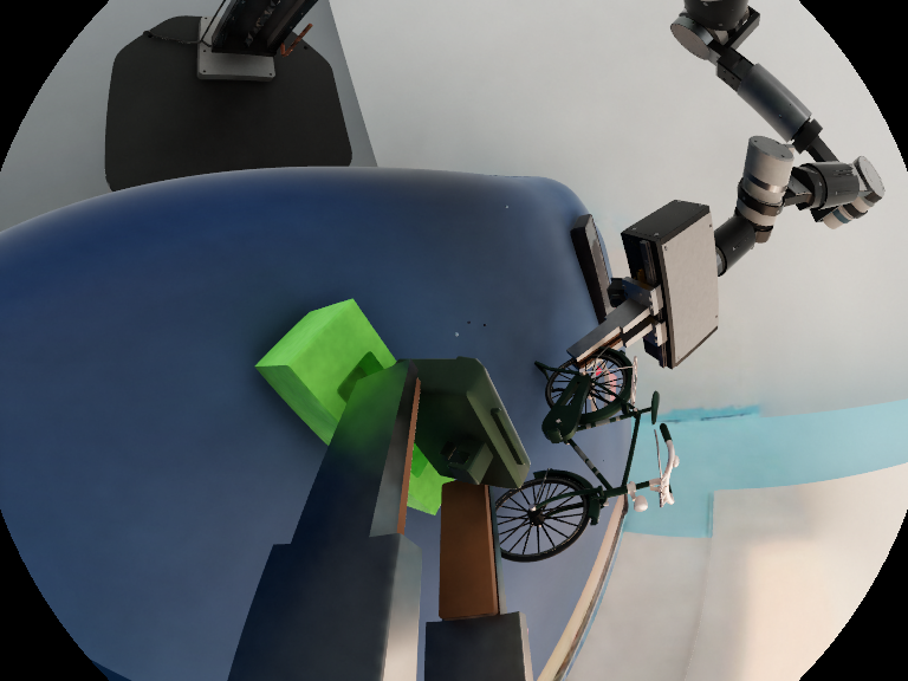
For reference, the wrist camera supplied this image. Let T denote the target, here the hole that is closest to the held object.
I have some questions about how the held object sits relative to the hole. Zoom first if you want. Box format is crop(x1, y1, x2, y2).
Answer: crop(240, 290, 570, 620)
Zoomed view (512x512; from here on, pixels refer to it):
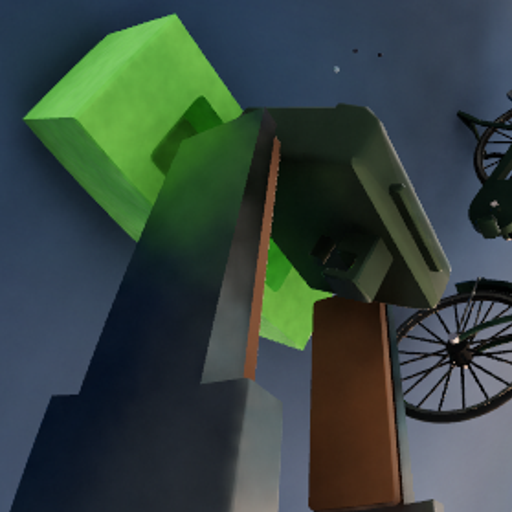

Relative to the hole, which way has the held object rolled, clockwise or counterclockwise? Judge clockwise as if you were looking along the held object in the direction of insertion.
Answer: clockwise

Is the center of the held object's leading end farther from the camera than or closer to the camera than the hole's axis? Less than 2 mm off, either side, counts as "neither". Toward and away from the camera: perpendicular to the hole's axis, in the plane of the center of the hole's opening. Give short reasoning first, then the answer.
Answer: Leading end at (280, 205), hole at (240, 202)
Gap along the axis ≈ 8.8 mm
Pushed straight in, it lands at (250, 202)
Its miss has a component of 10.4 px farther from the camera
Scale that way ≈ 3.44 px/mm
Offset = 10.4 / 3.44 = 3.0 mm
Final answer: farther

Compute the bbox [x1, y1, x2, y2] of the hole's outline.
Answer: [147, 92, 310, 294]

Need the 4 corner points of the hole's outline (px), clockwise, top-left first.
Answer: (201, 92), (310, 234), (276, 294), (147, 156)

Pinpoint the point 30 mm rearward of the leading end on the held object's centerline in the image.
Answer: (409, 218)

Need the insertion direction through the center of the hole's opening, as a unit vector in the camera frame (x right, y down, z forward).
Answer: [-0.79, 0.08, 0.61]

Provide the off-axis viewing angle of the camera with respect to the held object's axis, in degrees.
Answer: 47 degrees

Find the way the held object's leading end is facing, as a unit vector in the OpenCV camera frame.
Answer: [-0.79, 0.08, 0.61]

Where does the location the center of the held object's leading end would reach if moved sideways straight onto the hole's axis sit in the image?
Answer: (269, 206)
